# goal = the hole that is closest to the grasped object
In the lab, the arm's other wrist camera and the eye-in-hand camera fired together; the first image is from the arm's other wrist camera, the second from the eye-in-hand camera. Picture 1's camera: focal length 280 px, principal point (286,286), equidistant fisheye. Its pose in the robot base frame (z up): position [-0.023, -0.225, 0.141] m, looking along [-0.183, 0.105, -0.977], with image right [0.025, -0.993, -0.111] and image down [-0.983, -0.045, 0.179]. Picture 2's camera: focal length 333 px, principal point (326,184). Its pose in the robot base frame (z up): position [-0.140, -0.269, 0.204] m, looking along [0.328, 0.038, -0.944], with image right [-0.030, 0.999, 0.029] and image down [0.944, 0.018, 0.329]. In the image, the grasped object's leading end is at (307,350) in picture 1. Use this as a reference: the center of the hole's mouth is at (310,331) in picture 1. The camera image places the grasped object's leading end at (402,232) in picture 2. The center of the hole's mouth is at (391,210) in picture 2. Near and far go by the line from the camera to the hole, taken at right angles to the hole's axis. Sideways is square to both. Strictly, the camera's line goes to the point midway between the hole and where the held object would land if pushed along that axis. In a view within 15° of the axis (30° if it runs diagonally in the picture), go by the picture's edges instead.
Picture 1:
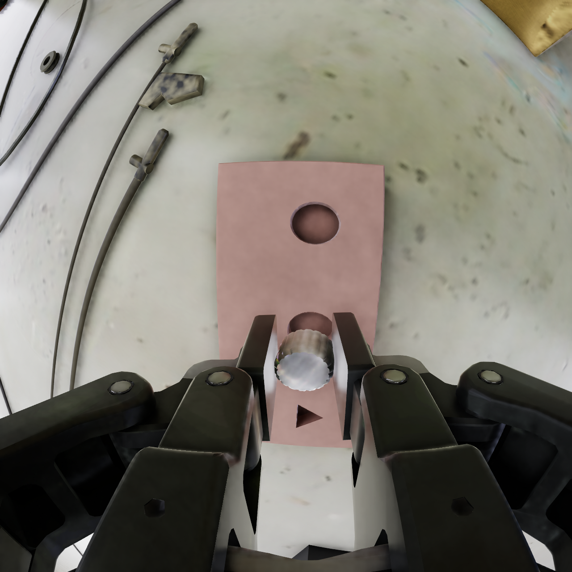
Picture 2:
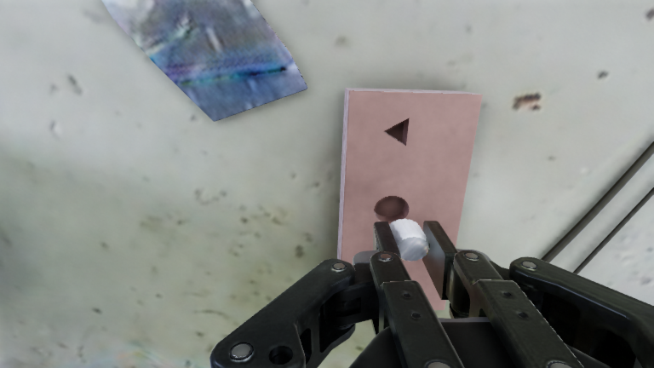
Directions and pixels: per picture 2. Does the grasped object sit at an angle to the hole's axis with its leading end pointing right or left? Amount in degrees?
1 deg left
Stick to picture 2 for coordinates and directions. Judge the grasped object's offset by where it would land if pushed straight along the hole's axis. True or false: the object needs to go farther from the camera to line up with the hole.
False
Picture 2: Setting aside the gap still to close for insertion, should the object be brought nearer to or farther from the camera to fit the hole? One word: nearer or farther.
nearer
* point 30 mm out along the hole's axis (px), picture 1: (308,361)
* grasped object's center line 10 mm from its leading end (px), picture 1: (305,363)
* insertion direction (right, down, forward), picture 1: [0.11, -0.18, 0.98]
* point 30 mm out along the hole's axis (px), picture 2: (404,234)
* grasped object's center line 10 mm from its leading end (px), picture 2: (408,242)
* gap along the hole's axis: 25.0 mm
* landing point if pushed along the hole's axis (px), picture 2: (392,212)
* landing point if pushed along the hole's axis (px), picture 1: (309,327)
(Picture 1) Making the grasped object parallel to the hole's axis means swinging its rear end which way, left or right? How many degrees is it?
1 deg right
